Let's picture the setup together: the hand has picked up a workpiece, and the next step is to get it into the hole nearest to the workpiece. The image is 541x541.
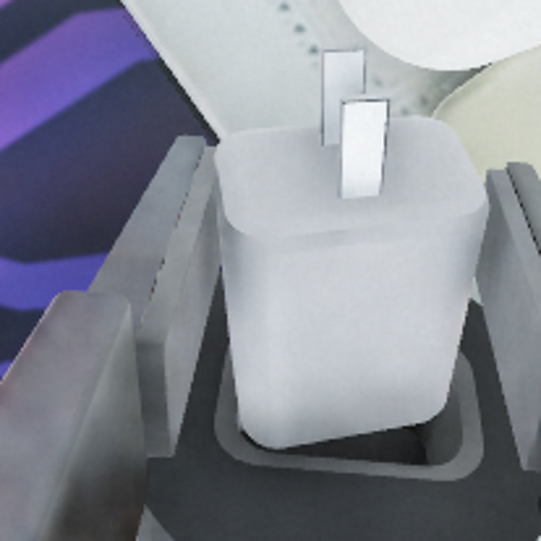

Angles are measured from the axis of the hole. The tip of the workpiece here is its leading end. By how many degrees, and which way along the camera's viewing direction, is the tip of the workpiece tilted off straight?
5.5° away from the camera
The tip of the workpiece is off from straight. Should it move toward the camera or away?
toward
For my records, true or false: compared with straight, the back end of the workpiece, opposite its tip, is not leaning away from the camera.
True
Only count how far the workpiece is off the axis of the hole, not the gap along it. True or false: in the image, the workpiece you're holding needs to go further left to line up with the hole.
False
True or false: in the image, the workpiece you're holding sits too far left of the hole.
True
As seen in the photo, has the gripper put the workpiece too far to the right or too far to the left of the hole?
It has put it too far to the left.
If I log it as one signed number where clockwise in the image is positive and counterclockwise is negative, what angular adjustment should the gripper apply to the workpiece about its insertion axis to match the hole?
13.5°
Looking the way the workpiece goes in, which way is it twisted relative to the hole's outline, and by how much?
Counterclockwise, 13.5°
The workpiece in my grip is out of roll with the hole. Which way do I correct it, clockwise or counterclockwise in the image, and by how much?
Clockwise, by 13.5°.
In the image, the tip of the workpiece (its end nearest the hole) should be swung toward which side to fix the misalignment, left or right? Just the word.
left
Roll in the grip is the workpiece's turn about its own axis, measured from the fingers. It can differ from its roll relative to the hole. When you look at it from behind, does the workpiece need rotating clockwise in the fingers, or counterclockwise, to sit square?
clockwise
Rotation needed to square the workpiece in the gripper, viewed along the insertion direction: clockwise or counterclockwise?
Clockwise
